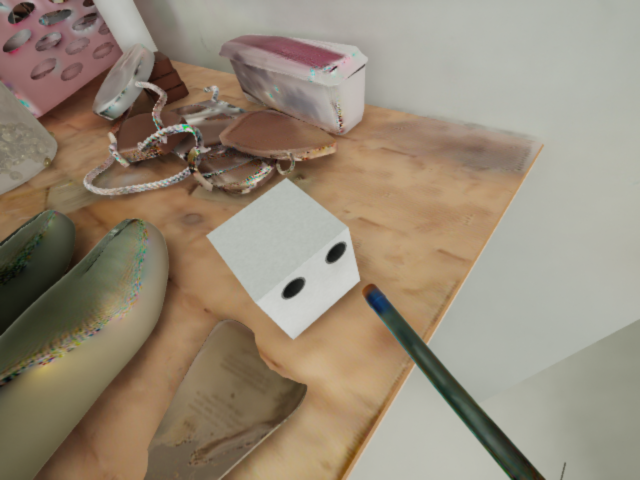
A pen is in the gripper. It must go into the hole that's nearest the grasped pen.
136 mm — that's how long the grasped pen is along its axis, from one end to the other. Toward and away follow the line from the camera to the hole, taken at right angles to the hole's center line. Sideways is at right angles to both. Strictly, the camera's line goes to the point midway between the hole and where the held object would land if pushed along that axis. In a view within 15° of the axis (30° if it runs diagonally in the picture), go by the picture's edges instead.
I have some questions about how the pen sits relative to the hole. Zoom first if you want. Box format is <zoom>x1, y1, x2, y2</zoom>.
<zoom>300, 220, 440, 360</zoom>
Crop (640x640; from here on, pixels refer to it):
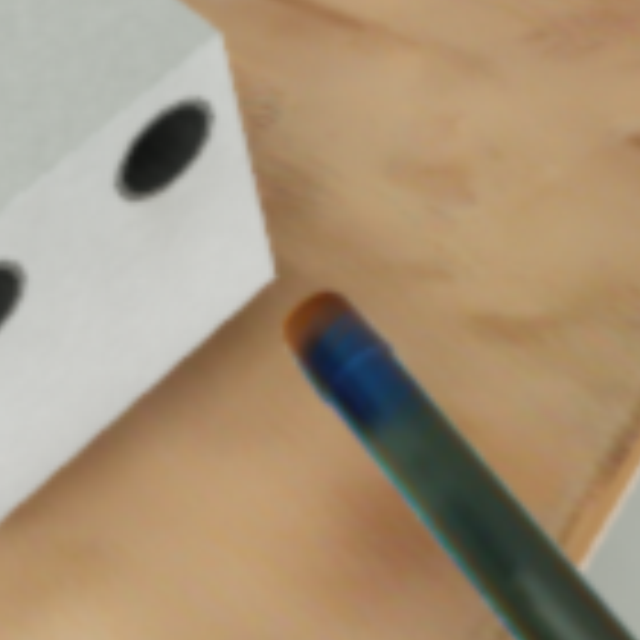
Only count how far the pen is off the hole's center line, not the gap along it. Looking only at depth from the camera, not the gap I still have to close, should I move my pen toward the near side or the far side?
Toward the near side.
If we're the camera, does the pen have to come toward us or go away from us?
toward us
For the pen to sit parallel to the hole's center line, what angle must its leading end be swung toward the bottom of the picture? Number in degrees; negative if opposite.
+7
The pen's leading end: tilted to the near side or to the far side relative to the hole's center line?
far side
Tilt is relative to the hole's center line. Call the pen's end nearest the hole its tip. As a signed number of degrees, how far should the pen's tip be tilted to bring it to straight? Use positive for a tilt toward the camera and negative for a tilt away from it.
+5°
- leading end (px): (306, 310)
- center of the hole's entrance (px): (165, 150)
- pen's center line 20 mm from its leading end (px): (431, 462)
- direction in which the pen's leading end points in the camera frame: [-0.49, -0.62, 0.61]
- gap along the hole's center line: 21.4 mm
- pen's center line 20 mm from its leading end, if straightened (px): (454, 446)
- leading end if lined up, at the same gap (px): (305, 276)
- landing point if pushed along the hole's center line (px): (171, 186)
